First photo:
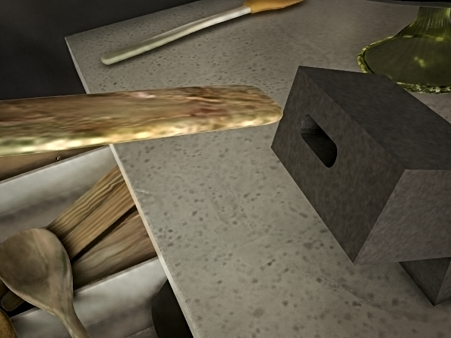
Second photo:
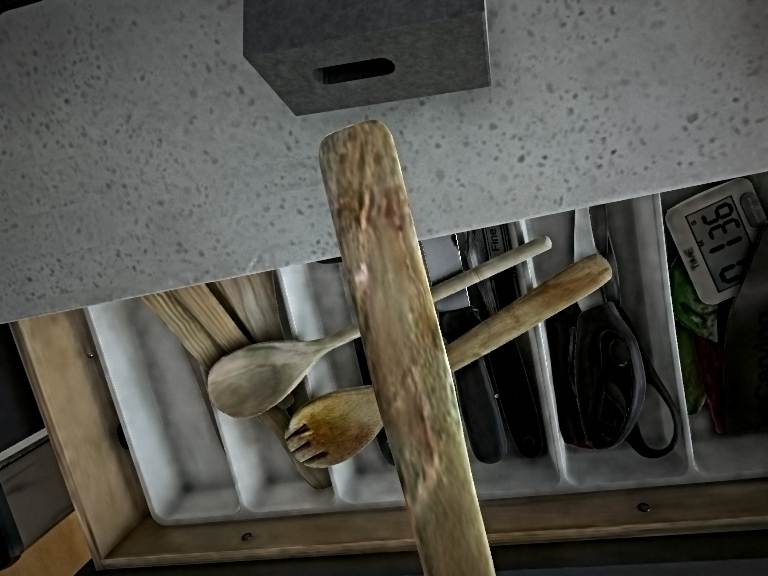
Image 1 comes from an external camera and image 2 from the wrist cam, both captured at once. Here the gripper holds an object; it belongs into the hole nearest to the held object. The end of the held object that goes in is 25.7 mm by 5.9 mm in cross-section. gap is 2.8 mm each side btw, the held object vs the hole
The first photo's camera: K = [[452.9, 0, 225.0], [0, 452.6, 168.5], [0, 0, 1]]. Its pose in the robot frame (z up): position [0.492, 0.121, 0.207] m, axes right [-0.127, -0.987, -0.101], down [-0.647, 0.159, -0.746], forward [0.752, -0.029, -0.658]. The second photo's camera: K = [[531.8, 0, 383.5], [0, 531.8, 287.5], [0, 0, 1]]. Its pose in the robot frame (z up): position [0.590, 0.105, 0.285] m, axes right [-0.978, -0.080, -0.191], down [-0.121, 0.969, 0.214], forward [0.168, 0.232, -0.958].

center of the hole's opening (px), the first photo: (317, 140)
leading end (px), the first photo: (271, 101)
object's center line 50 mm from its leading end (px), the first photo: (148, 114)
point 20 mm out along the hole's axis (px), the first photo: (277, 138)
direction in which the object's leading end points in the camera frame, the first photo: [0.85, -0.16, 0.50]
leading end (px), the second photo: (349, 126)
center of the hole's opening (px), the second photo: (353, 71)
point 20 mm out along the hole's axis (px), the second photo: (354, 122)
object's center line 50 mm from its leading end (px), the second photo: (386, 273)
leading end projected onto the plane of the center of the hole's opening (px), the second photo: (347, 39)
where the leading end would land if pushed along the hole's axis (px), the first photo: (337, 106)
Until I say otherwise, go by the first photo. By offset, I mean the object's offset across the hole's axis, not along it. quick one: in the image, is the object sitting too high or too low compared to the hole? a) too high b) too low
a
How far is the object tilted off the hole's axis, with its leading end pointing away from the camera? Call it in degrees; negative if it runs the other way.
9
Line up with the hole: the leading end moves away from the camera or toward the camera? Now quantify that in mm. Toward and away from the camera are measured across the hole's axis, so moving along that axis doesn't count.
away, 12.4 mm
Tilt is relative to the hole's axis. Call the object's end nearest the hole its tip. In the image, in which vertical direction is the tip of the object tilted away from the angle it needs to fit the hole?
Up
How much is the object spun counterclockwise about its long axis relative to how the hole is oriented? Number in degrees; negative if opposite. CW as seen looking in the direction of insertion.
-1
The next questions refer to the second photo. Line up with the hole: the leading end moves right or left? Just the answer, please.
right
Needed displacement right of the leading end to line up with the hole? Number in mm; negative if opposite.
1.7
